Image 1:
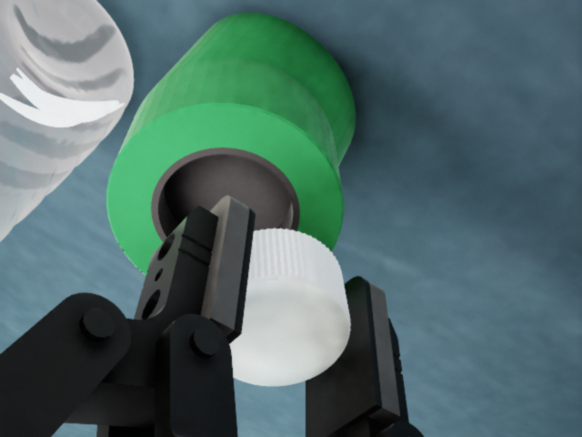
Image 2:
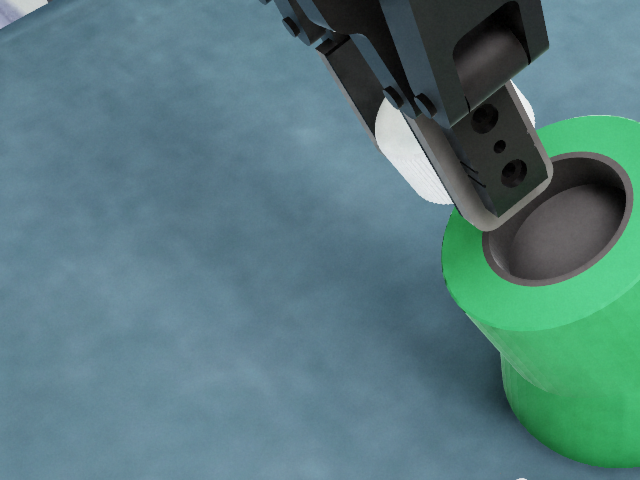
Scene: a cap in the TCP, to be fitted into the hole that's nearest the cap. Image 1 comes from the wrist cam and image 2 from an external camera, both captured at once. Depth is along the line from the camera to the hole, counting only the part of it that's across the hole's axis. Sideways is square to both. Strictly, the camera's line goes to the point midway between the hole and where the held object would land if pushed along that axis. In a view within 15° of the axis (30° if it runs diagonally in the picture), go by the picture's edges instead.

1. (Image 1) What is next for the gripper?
Tilt the cap's rear end 3.1° left, pivoting on its leading end. Shift the cap 13 mm left and 5 mm to the near side. Then push it straight in.
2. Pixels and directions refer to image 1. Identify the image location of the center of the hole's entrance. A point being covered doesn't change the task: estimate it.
[225, 214]
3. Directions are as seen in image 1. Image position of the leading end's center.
[273, 284]
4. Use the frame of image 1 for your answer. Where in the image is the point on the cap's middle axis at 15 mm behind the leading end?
[276, 328]
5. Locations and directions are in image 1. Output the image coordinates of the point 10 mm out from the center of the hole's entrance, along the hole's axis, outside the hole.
[223, 236]
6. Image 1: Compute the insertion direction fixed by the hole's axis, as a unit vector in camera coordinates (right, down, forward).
[-0.02, -0.54, 0.84]
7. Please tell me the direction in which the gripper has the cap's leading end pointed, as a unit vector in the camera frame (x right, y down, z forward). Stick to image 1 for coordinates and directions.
[-0.07, -0.55, 0.83]
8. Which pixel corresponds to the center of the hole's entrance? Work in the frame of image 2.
[555, 217]
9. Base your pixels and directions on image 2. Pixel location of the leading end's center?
[472, 147]
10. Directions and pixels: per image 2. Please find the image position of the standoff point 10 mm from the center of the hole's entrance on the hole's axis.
[537, 192]
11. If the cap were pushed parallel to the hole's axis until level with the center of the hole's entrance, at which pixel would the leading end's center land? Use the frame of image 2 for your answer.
[514, 202]
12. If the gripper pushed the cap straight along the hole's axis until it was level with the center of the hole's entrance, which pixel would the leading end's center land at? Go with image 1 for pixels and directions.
[273, 233]
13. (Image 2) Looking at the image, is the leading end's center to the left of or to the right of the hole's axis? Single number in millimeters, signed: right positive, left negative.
-6
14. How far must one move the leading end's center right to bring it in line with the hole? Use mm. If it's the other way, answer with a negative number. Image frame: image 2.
6
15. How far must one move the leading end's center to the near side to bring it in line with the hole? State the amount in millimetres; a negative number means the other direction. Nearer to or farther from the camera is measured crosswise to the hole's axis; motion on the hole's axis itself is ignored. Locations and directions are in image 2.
12
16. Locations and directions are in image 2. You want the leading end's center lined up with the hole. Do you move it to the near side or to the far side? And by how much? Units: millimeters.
near side, 12 mm
